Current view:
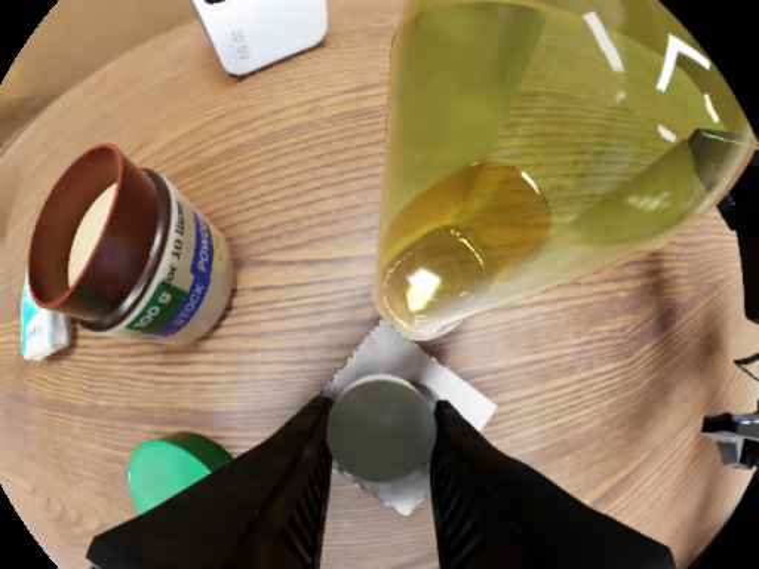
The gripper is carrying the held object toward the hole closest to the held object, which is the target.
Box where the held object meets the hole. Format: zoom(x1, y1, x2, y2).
zoom(240, 300, 500, 560)
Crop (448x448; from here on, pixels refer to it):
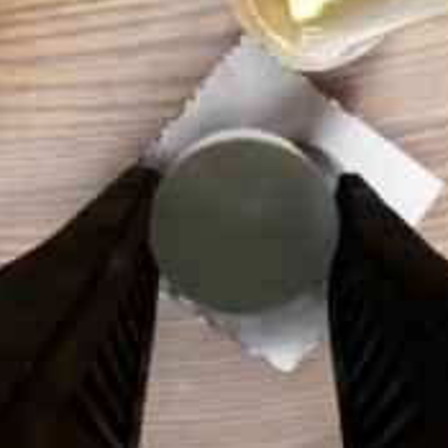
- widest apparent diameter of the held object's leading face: 162 px
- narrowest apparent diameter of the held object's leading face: 152 px
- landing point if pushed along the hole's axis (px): (242, 206)
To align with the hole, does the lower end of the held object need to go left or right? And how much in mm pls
right, 7 mm
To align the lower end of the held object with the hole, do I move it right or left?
right
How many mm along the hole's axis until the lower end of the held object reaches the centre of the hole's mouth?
Can't tell exactly when looking along the axis: about 0 to 8 mm. A look from the side would settle it.
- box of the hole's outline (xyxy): [187, 135, 359, 296]
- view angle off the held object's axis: 12°
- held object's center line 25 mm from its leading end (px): (244, 238)
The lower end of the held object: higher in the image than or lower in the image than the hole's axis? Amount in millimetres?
higher, 3 mm
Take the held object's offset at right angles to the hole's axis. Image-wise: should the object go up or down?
Down
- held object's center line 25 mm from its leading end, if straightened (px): (246, 238)
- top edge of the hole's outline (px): (274, 135)
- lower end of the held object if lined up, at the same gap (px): (275, 221)
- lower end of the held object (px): (242, 207)
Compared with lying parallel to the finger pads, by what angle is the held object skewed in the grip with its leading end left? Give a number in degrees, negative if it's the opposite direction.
1
